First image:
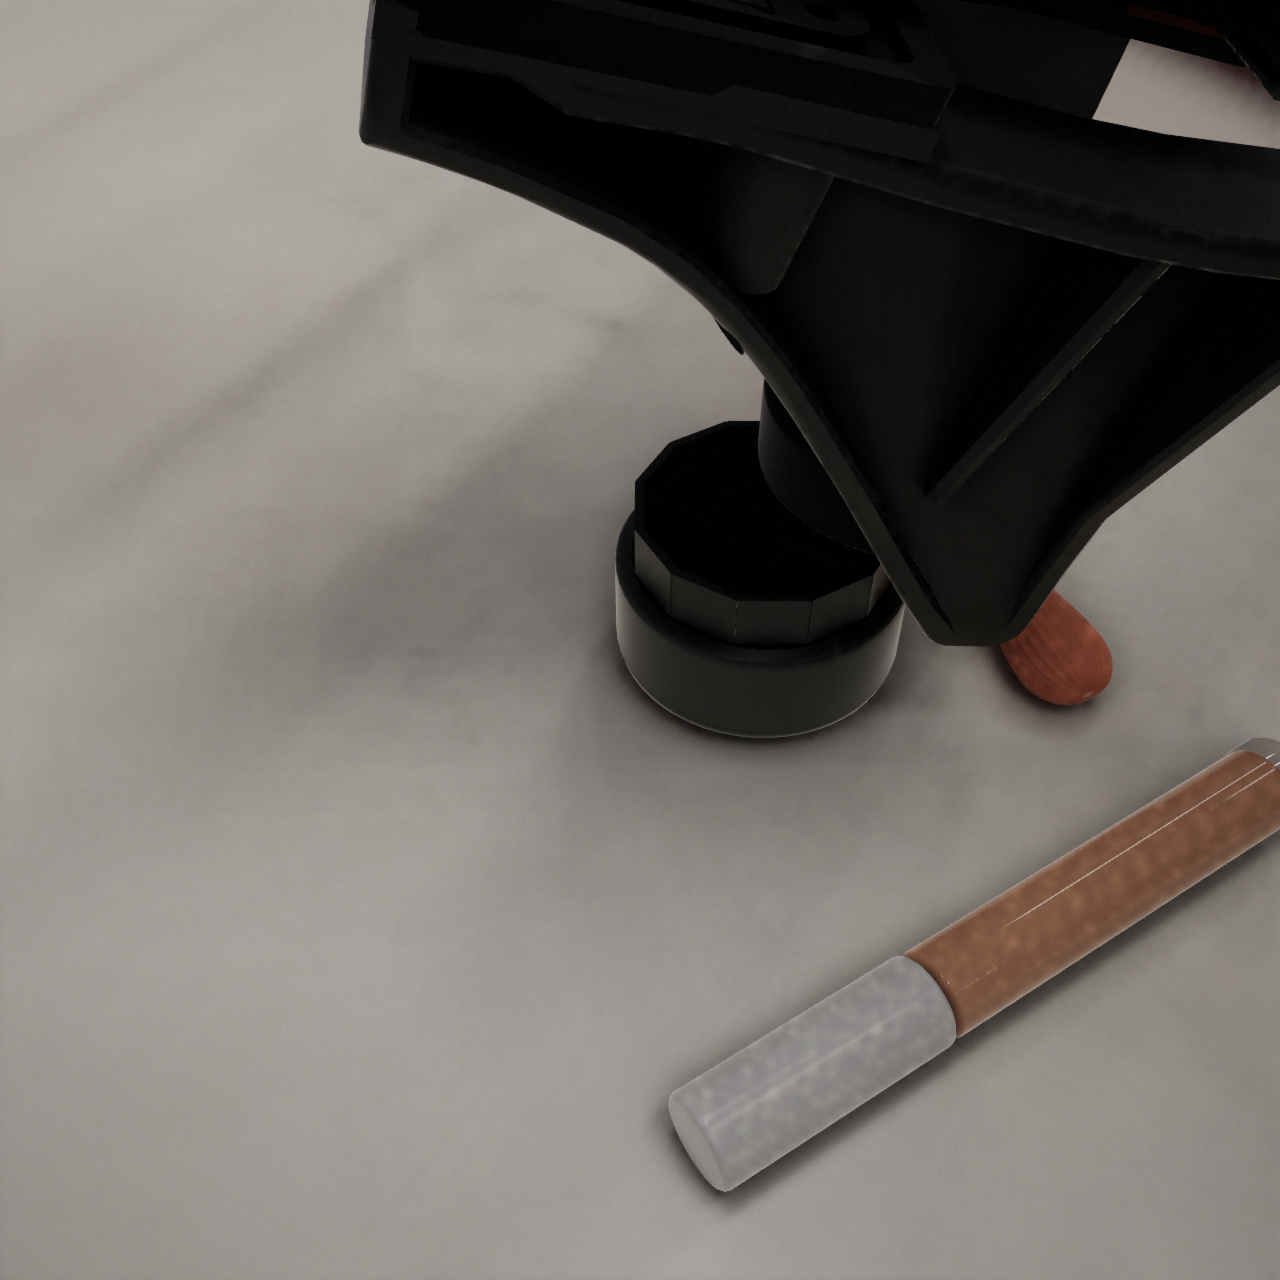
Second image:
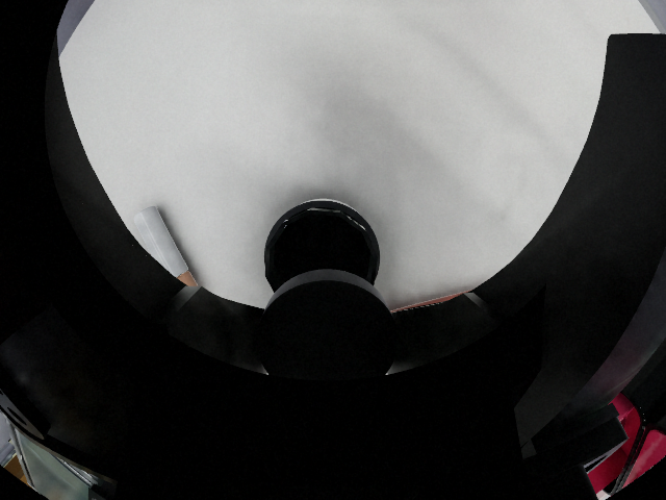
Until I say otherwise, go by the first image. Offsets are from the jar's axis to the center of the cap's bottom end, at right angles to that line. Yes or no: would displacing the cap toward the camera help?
Yes

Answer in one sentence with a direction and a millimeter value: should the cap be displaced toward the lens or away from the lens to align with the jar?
It should be displaced 8.2 mm toward the lens.

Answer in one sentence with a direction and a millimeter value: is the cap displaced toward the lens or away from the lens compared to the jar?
It is displaced 8.2 mm away from the lens.

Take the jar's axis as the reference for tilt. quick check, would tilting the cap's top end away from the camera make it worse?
yes

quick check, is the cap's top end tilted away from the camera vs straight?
yes

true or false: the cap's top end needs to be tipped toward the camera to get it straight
true

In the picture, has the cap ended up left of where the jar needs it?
No
